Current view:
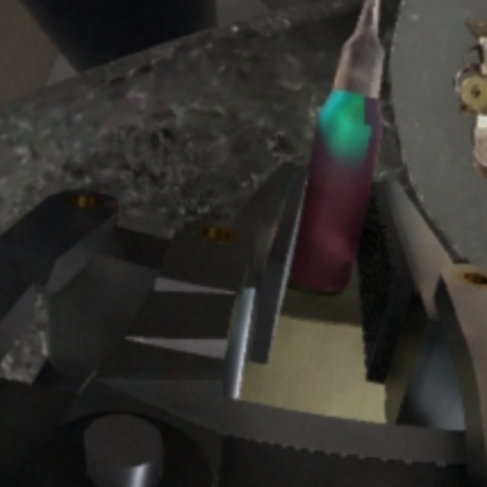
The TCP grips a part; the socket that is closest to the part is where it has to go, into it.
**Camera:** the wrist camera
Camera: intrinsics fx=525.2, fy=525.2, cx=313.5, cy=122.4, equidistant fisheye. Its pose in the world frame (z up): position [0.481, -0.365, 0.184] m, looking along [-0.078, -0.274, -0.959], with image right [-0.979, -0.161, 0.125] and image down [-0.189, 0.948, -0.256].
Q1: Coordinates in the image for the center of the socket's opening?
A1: [309, 285]

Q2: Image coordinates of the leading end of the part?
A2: [319, 280]

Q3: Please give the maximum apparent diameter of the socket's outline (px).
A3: 67

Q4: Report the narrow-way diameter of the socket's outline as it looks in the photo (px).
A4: 16

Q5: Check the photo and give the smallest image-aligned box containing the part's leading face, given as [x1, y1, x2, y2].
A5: [288, 269, 350, 292]

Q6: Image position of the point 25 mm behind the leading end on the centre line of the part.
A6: [336, 191]

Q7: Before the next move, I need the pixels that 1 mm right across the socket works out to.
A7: 3.4

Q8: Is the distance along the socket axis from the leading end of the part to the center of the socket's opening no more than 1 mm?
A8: No

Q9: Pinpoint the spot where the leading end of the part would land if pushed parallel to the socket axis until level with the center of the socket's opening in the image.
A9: [316, 296]

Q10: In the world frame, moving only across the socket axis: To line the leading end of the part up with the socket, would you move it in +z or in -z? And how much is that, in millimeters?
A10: Unclear from this view: somewhere between 14.0 mm -z and 2.0 mm -z. A closer look or another angle would help.

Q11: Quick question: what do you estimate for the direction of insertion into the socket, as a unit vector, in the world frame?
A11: [0.00, 0.98, -0.21]

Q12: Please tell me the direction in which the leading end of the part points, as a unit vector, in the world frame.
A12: [-0.01, 0.95, -0.30]

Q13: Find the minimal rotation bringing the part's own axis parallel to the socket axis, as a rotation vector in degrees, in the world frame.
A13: [5, 0, 0]

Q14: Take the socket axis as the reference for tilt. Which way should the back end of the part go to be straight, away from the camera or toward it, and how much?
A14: Away from the camera, 5 degrees.

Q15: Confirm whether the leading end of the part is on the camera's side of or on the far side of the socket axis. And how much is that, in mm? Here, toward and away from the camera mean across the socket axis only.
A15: Can't tell exactly from this view: somewhere between 16.0 mm to the camera's side and 4.0 mm to the camera's side. I'd look again from closer, or from another side.
